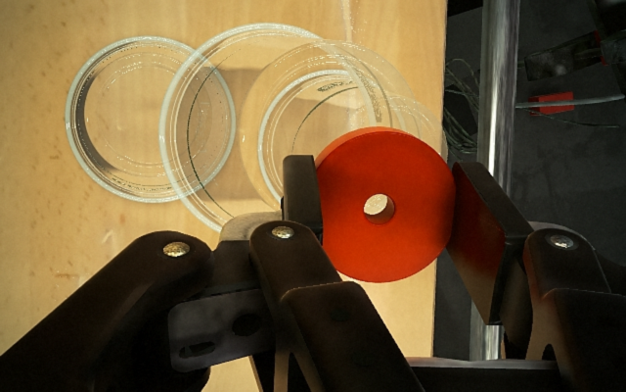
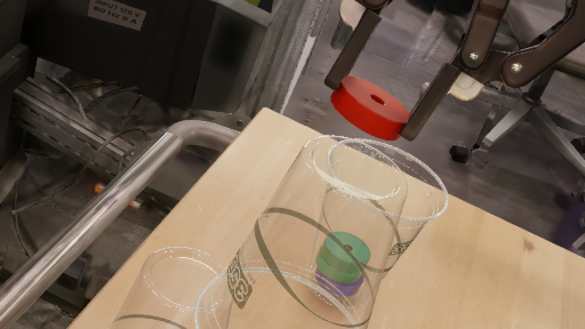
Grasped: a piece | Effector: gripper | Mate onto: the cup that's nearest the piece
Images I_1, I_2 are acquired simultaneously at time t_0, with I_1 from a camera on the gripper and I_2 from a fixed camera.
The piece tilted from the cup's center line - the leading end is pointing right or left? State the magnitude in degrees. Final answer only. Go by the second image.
8° left

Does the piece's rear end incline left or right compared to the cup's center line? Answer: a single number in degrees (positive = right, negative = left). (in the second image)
8

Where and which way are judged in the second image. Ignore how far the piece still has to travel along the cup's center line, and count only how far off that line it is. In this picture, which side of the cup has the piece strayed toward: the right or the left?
It has strayed toward the left.

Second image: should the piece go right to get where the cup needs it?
yes

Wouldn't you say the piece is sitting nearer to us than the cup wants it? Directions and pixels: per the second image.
No

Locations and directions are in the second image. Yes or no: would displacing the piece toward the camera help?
Yes

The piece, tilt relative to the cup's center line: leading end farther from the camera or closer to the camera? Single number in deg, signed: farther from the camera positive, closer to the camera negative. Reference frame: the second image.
-8
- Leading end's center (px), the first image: [375, 199]
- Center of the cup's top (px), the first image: [332, 136]
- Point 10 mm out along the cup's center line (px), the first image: [341, 136]
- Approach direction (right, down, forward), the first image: [-0.22, -0.09, 0.97]
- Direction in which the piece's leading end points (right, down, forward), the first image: [-0.08, -0.22, 0.97]
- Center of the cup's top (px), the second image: [353, 171]
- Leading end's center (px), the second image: [364, 116]
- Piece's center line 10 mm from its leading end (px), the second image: [376, 99]
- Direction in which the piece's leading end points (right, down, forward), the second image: [-0.48, 0.78, 0.41]
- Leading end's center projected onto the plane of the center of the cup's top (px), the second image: [349, 151]
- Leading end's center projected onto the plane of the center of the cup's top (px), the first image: [353, 193]
